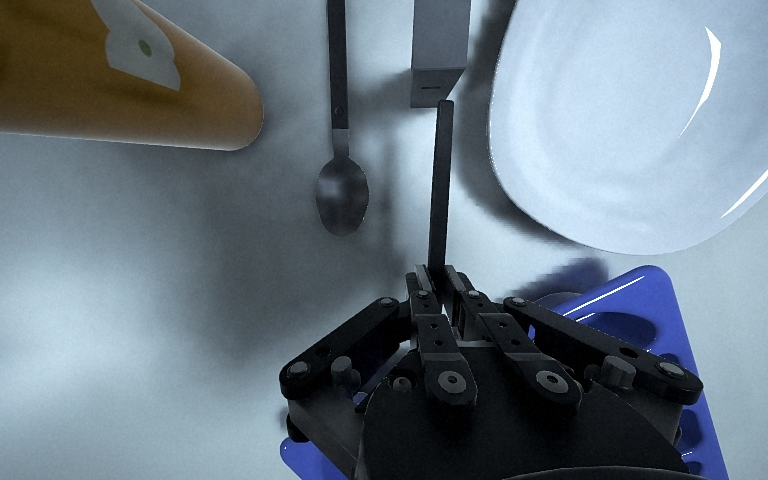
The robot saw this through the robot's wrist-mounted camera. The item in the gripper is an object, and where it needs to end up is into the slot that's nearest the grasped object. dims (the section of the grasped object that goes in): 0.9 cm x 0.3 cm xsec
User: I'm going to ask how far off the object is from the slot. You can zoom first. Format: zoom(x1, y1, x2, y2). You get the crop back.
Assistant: zoom(410, 50, 510, 150)
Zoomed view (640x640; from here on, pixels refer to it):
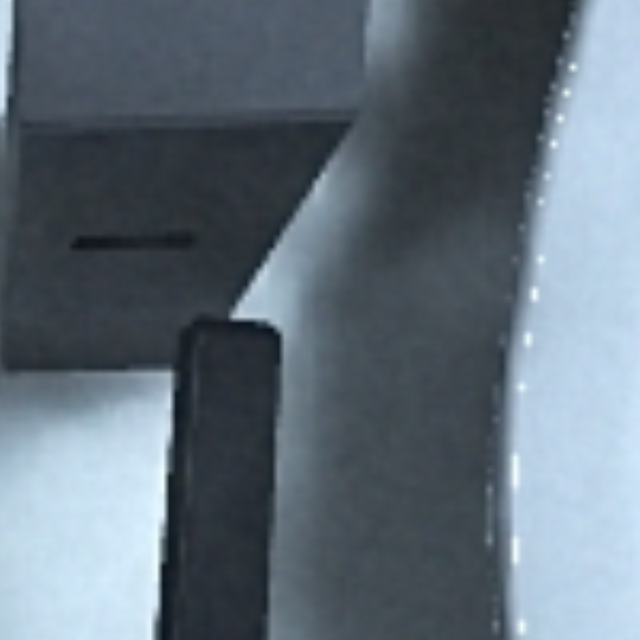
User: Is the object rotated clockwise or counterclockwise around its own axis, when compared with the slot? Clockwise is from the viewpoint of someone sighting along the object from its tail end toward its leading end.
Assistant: clockwise
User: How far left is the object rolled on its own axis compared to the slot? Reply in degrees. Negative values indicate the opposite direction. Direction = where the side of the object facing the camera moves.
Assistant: -25
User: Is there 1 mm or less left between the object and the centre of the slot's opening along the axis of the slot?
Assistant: no
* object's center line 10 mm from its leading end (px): [222, 454]
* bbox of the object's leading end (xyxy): [176, 310, 286, 328]
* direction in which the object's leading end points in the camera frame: [0.00, -0.96, -0.28]
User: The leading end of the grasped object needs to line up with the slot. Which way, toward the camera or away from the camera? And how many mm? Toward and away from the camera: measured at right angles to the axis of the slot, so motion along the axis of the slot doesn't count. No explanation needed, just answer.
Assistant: away, 3 mm
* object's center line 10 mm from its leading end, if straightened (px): [223, 454]
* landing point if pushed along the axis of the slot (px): [236, 225]
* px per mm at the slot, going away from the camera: 3.3
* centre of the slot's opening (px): [135, 241]
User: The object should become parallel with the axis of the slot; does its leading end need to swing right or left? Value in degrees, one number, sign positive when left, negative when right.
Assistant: +1
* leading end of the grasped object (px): [231, 319]
